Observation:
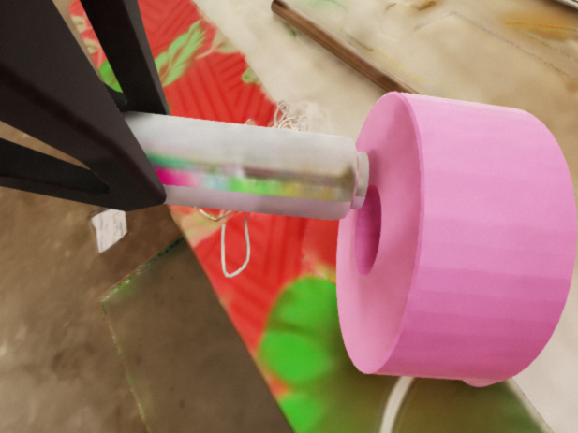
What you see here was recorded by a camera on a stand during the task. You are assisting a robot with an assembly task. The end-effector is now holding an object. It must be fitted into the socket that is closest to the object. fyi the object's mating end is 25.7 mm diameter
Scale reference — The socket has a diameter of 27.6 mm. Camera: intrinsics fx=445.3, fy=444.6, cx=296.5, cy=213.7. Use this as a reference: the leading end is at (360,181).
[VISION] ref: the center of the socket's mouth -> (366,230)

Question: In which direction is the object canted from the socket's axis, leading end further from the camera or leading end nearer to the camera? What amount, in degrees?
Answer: 0°

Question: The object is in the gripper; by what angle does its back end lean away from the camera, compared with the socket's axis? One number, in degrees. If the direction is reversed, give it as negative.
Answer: 0

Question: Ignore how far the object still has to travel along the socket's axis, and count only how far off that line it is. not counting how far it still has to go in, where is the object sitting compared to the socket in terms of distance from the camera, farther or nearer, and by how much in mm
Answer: farther, 4.7 mm

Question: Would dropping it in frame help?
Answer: Yes

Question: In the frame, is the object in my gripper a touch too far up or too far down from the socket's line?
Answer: up

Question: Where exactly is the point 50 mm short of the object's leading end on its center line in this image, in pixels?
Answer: (196,163)

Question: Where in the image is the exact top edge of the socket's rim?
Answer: (372,184)

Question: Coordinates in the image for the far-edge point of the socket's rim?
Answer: (355,226)

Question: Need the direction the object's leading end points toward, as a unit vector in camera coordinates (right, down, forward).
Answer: [0.99, 0.10, 0.11]

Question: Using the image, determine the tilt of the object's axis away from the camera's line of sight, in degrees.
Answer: 76°

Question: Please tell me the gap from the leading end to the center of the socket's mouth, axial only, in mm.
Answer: 2.3 mm

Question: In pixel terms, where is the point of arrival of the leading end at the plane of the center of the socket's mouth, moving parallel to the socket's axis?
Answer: (368,182)

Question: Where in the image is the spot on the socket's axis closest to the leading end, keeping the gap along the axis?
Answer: (359,229)

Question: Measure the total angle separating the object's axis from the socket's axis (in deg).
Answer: 1°
